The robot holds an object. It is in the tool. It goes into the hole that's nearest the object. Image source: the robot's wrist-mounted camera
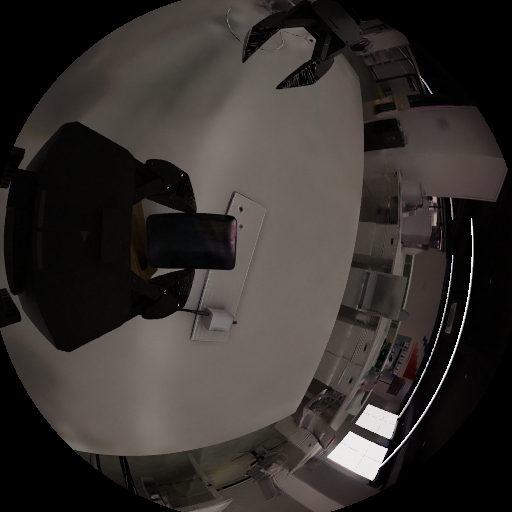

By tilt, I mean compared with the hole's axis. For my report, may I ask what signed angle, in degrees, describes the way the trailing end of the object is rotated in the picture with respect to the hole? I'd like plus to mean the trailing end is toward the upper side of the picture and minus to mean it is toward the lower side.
-14°
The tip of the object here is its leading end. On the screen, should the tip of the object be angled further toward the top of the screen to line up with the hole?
No
